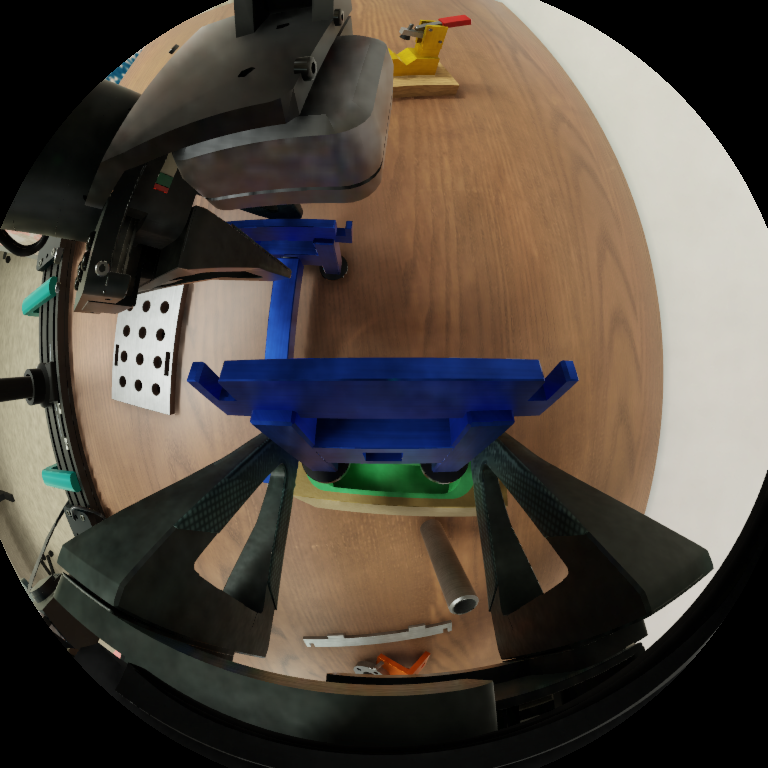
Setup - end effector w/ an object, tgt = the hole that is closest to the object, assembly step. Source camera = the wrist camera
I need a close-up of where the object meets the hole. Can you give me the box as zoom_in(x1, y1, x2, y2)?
zoom_in(210, 260, 500, 550)
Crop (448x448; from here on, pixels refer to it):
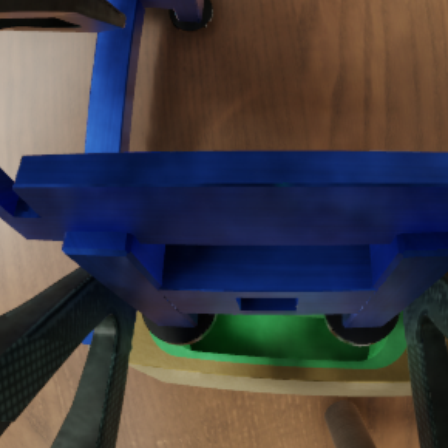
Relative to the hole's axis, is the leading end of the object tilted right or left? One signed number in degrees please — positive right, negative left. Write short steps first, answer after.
Leading end at [270, 310]
50 mm back along its center line: [266, 252]
If it were straight, that would be at [262, 236]
The difference has a component of 3.6 px right
At about 5.53 px/mm, that's 3.6 / 5.53 = 0.7 mm
Its rear end leans asin(0.7 / 50) = 1° that way, so its leading end points left
Answer: -1
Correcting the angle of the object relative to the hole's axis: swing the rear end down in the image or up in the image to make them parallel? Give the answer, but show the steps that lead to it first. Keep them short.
Leading end at [270, 310]
50 mm back along its center line: [266, 252]
If it were straight, that would be at [262, 236]
The difference has a component of 16.0 px down in the image
At about 5.03 px/mm, that's 16.0 / 5.03 = 3.2 mm
Its rear end leans asin(3.2 / 50) = 4° that way, so its leading end points up in the image
Answer: Up
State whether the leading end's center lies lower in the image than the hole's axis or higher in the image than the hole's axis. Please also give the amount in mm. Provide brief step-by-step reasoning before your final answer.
Leading end at [270, 310], hole at [278, 322]
Gap along the axis ≈ 25.9 mm
Pushed straight in, it lands at [272, 330]
Its miss has a component of 8.1 px down in the image
Scale that way ≈ 2.8 px/mm
Offset = 8.1 / 2.8 = 2.9 mm
Answer: Lower, 2.9 mm
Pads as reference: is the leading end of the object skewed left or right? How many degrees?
0°
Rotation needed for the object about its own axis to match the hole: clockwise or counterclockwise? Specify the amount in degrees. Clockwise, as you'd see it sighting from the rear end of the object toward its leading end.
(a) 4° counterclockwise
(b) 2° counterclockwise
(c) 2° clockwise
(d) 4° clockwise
d
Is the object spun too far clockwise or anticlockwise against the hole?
anticlockwise
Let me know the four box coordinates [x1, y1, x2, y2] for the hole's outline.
[168, 283, 389, 361]
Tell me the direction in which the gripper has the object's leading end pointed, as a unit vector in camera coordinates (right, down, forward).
[0.02, 0.46, 0.89]
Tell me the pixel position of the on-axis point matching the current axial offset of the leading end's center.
[277, 300]
